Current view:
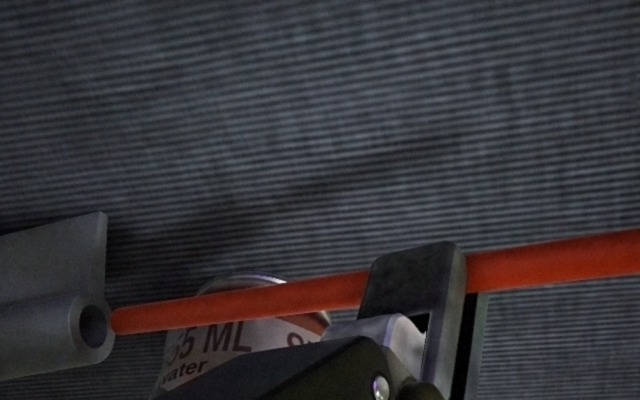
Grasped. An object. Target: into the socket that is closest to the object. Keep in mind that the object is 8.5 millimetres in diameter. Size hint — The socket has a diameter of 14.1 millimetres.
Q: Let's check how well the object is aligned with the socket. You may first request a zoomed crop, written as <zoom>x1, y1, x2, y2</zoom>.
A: <zoom>40, 220, 210, 390</zoom>
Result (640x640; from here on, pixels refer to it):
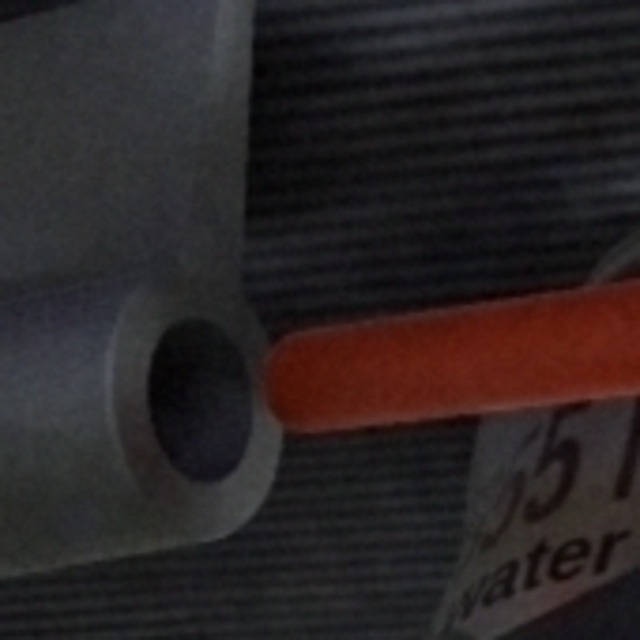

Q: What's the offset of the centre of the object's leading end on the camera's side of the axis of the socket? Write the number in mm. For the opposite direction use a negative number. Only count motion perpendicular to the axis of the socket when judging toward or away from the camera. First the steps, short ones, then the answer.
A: Leading end at (302, 382), socket at (201, 399)
Gap along the axis ≈ 8.5 mm
Pushed straight in, it lands at (218, 398)
Its miss has a component of 16.4 px further from the camera
Scale that way ≈ 7.3 px/mm
Offset = 16.4 / 7.3 = 2.2 mm
Answer: -2.2

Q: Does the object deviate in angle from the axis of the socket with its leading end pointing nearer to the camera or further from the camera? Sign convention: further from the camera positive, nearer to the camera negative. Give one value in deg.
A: 18

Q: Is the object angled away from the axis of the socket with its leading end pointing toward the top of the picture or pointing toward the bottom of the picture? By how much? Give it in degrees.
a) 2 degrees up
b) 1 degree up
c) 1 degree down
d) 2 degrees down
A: a
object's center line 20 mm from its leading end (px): (461, 360)
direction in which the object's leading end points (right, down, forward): [-0.80, 0.19, 0.57]
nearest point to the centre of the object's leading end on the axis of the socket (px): (286, 383)
